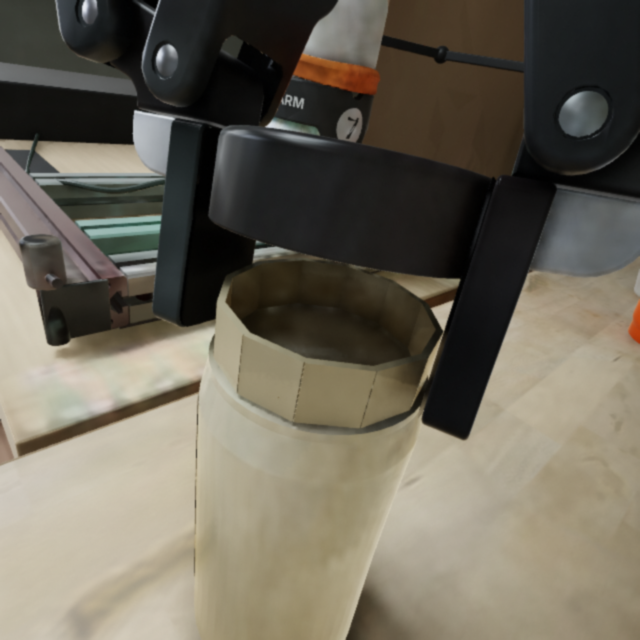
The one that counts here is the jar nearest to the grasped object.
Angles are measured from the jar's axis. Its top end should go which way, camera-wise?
Toward the camera.
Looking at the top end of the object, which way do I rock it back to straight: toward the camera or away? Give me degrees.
Toward the camera, 13°
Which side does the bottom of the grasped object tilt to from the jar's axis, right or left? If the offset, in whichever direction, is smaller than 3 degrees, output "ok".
ok
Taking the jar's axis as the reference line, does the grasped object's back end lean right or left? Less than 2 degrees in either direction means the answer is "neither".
neither
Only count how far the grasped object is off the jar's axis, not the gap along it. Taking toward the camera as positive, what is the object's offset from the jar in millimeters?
-2.1 mm
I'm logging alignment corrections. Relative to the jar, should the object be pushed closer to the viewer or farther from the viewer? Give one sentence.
It should be pushed closer to the viewer.
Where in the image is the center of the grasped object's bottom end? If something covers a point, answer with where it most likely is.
(343, 244)
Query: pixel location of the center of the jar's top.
(331, 302)
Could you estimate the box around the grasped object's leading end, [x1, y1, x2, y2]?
[208, 214, 478, 282]
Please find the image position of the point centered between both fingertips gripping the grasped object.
(310, 367)
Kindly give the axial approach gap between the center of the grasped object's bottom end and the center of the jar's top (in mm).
11.2
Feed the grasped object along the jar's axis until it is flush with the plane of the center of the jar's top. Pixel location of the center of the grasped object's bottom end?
(332, 298)
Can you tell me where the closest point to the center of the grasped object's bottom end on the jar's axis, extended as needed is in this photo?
(342, 247)
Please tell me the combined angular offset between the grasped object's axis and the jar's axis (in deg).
13
